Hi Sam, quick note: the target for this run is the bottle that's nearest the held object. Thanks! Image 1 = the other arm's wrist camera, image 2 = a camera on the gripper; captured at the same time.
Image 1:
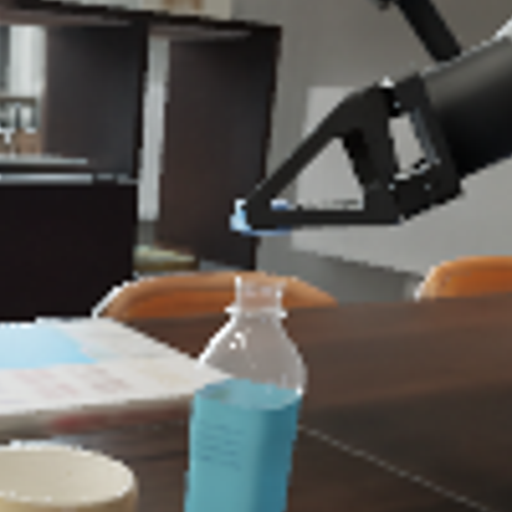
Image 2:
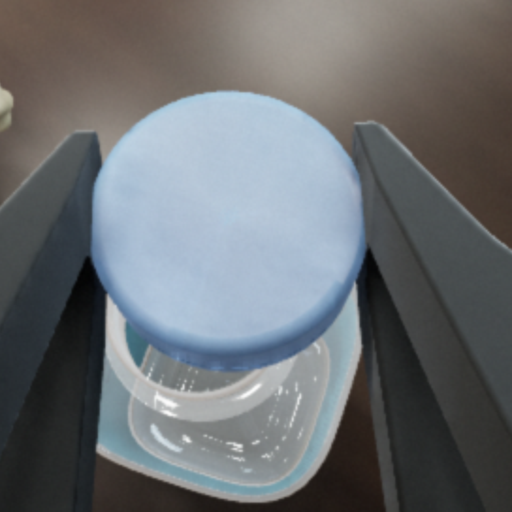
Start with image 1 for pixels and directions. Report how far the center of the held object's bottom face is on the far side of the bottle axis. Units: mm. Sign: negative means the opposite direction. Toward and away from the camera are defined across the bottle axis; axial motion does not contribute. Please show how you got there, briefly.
Leading end at (261, 230), bottle at (259, 282)
Gap along the axis ≈ 27.1 mm
Pushed straight on, it lands at (256, 280)
Its miss has a component of 1.8 px further from the camera
Scale that way ≈ 0.28 px/mm
Offset = 1.8 / 0.28 = 6.4 mm
=> 6.4
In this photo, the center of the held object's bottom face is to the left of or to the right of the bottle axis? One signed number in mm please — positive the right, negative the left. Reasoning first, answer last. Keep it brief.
Leading end at (261, 230), bottle at (259, 282)
Gap along the axis ≈ 27.1 mm
Pushed straight on, it lands at (256, 280)
Its miss has a component of 3.8 px to the left
Scale that way ≈ 1.82 px/mm
Offset = 3.8 / 1.82 = 2.1 mm
=> -2.1
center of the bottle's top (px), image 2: (194, 308)
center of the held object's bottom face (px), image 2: (230, 249)
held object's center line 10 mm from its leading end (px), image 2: (228, 229)
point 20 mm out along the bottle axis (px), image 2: (183, 282)
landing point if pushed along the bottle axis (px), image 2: (237, 290)
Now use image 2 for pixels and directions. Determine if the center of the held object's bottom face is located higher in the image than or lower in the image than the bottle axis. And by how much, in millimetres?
higher, 2.8 mm
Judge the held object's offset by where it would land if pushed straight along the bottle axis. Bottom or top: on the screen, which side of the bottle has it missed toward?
top
